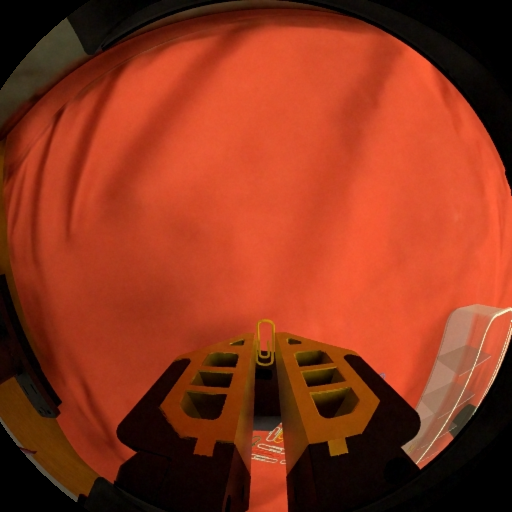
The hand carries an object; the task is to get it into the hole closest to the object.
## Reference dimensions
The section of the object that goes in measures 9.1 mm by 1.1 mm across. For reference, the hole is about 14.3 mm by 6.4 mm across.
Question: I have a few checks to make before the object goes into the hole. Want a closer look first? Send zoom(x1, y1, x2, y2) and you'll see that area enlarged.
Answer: zoom(210, 300, 310, 400)
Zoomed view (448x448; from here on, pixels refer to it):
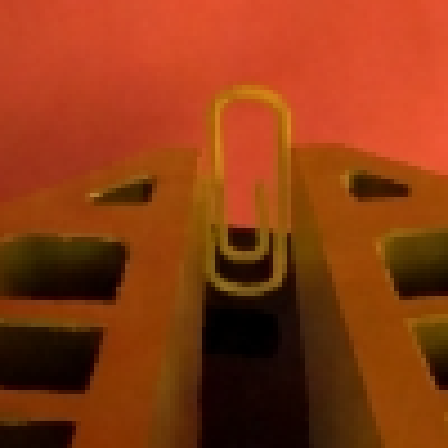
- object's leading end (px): (245,292)
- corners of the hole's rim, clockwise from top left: (158,300), (280,313), (281,359), (154,346)
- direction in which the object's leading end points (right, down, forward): [0.05, 0.88, 0.47]
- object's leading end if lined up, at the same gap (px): (222,322)
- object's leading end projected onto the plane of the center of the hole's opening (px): (242,301)
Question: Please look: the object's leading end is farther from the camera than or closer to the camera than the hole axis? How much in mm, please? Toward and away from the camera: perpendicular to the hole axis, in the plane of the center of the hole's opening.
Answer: farther, 5.0 mm
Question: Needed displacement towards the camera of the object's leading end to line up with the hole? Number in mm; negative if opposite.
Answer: +5.0
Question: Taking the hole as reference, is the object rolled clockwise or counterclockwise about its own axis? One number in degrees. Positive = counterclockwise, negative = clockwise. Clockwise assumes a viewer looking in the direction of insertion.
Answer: -4
